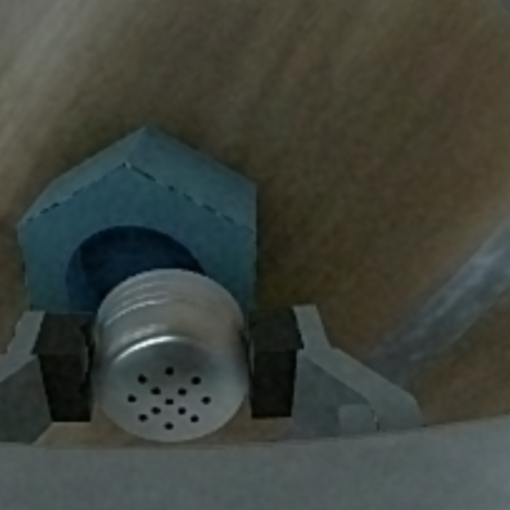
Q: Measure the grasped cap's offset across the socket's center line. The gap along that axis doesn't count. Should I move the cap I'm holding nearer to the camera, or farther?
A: I should move it nearer.
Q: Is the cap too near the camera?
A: No
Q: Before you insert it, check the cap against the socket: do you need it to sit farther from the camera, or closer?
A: Closer
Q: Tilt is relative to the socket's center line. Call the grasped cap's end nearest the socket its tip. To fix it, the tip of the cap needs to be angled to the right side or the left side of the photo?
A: It needs to be angled to the right side.
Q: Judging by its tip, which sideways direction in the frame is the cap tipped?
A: Left
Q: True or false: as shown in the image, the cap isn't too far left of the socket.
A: True
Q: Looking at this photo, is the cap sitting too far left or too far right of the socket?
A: It's sitting too far right.
